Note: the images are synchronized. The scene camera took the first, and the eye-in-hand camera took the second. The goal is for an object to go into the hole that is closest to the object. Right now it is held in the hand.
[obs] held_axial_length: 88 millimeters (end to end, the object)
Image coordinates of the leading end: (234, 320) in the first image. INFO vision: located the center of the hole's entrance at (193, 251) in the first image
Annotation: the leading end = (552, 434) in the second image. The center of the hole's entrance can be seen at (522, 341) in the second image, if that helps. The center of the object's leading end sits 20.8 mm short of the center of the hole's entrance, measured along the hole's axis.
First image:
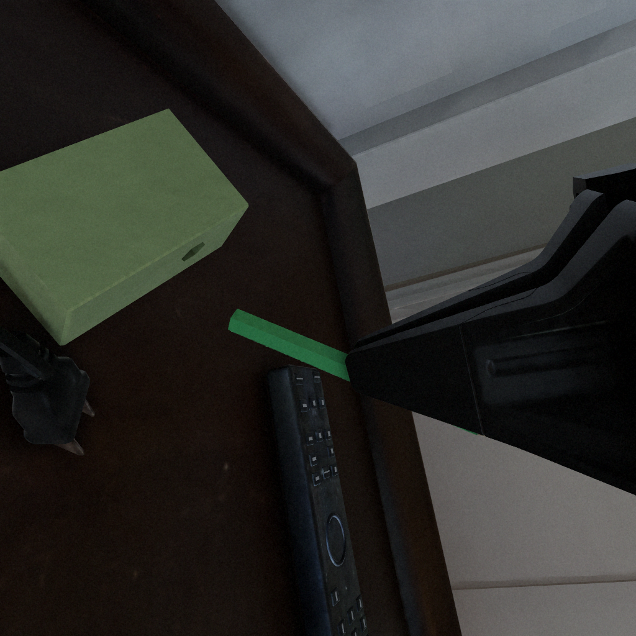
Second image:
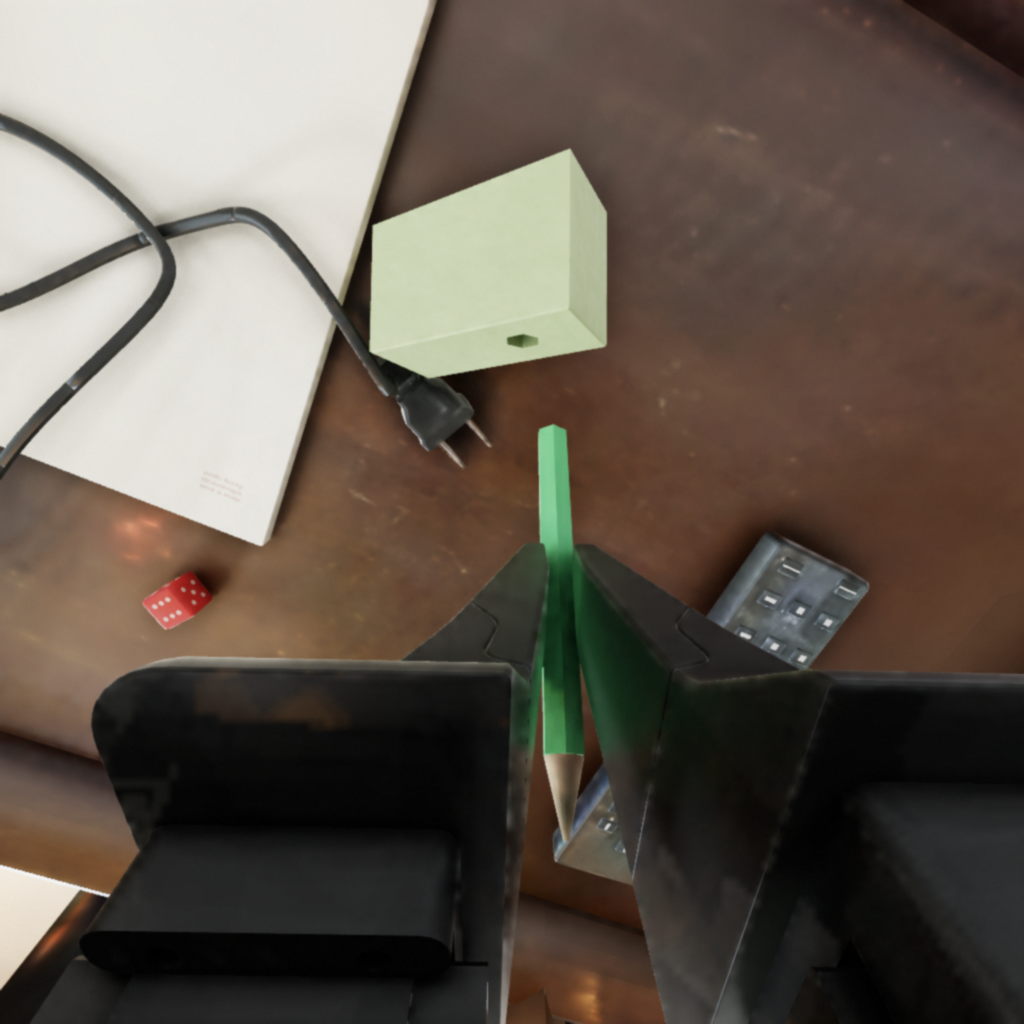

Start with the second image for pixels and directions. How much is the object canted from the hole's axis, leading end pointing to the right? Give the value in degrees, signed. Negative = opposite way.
-1

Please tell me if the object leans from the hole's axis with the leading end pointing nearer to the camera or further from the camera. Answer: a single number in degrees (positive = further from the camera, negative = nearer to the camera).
31

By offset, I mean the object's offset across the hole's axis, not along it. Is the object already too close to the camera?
No

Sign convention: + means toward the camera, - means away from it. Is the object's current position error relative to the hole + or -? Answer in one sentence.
The error is -.
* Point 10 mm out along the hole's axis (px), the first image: (217, 279)
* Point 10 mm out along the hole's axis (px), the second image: (522, 382)
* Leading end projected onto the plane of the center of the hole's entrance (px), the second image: (552, 355)
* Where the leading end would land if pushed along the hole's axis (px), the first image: (188, 266)

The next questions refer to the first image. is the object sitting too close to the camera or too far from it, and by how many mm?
too far from the camera, 11.5 mm

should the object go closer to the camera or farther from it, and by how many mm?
closer to the camera, 11.5 mm

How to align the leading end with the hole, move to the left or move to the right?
Right
